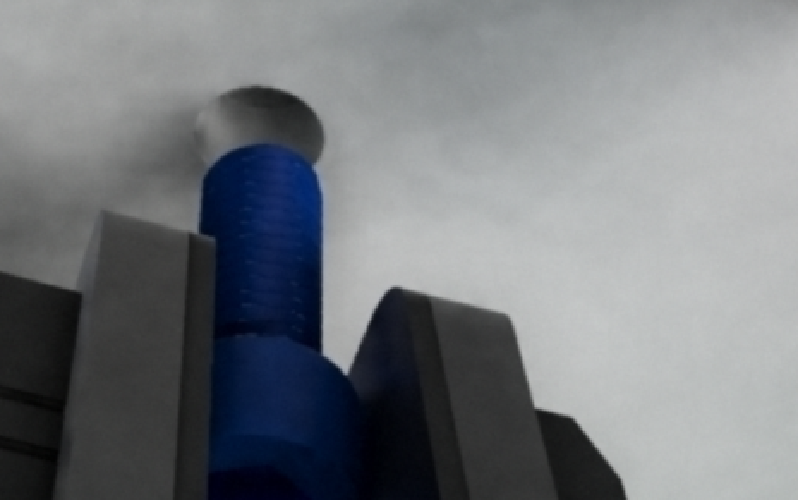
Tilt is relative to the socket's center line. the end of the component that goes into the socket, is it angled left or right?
left
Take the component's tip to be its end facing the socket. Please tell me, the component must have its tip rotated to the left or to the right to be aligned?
To the right.
